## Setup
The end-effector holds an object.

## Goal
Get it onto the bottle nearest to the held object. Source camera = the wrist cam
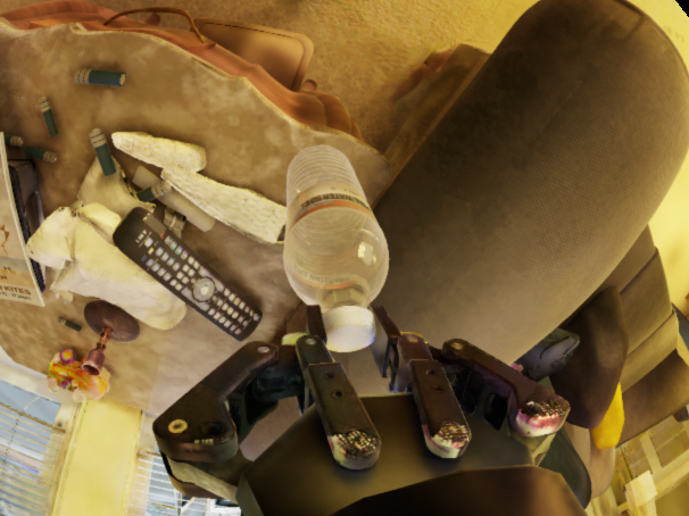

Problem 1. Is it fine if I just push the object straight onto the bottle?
No. Swing the object's back end 2 degrees to the right and 10 degrees nearer to the camera, pivoting on its leading end. Then push it straight on.
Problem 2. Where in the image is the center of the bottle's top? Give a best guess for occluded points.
[346, 314]
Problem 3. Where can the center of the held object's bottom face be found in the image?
[346, 321]
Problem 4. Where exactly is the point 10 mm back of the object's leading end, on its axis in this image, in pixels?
[348, 338]
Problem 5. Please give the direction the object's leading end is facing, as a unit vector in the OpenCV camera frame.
[-0.02, -0.82, 0.57]
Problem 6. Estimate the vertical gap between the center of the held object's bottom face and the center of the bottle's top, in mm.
3.6 mm
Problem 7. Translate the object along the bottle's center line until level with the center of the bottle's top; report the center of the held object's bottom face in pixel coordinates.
[345, 316]
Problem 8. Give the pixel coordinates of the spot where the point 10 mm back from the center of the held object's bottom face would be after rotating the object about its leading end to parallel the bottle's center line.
[348, 336]
